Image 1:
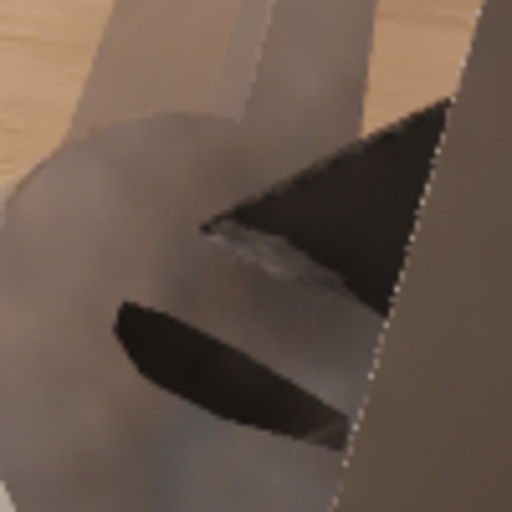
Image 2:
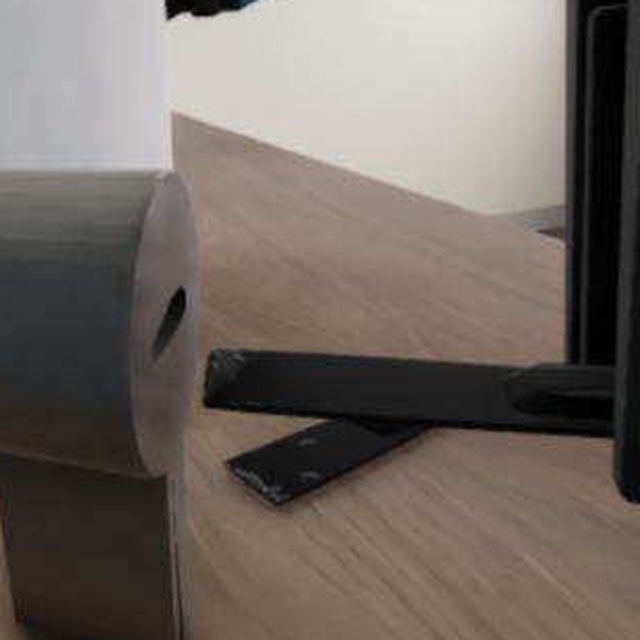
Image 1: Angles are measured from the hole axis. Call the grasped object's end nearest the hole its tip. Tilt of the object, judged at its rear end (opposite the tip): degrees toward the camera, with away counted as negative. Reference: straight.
3°

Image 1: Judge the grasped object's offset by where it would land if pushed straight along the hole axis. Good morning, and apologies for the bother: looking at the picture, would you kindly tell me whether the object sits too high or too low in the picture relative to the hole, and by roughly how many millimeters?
Too high, by 4.2 mm

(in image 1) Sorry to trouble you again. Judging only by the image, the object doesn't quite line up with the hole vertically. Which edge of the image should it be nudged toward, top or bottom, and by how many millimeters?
Bottom, 4.2 mm

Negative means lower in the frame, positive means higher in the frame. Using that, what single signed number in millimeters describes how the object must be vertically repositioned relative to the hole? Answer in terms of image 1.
-4.2 mm

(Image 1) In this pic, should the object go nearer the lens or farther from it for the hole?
Nearer

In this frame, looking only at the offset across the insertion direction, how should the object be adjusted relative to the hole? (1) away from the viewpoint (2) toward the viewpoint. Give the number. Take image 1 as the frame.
2

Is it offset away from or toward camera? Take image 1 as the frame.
Away

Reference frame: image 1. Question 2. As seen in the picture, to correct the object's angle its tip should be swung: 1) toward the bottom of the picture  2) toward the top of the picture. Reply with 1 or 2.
1

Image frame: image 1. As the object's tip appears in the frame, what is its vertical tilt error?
Tip tilted up

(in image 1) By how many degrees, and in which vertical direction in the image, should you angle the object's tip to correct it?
3° down
